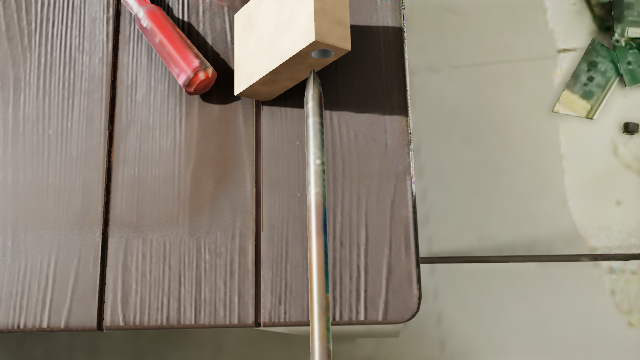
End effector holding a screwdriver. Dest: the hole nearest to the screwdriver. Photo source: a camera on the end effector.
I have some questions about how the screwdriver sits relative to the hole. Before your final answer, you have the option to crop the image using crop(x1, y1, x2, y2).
crop(260, 10, 390, 140)
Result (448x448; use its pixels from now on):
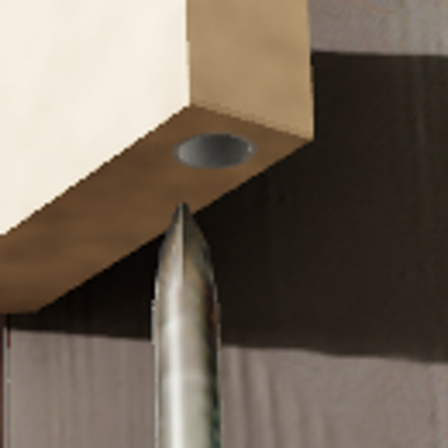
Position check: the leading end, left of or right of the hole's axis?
Left
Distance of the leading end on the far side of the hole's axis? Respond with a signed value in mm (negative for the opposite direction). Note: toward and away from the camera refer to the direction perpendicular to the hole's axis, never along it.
-1.7
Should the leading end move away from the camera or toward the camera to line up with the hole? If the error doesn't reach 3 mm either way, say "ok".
ok
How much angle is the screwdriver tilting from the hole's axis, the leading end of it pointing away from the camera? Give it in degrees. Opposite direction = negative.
4
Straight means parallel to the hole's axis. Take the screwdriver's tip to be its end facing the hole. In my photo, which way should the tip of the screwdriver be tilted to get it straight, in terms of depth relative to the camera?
Toward the camera
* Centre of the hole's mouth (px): (214, 151)
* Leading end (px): (182, 204)
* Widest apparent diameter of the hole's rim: 73 px
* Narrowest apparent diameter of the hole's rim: 32 px
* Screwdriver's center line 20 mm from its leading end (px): (189, 409)
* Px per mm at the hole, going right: 10.9
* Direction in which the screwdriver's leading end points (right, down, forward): [-0.03, -0.95, 0.30]
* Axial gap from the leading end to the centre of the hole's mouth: 5.9 mm
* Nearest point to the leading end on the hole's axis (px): (216, 210)
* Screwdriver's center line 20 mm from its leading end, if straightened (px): (189, 415)
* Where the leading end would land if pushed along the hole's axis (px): (180, 144)
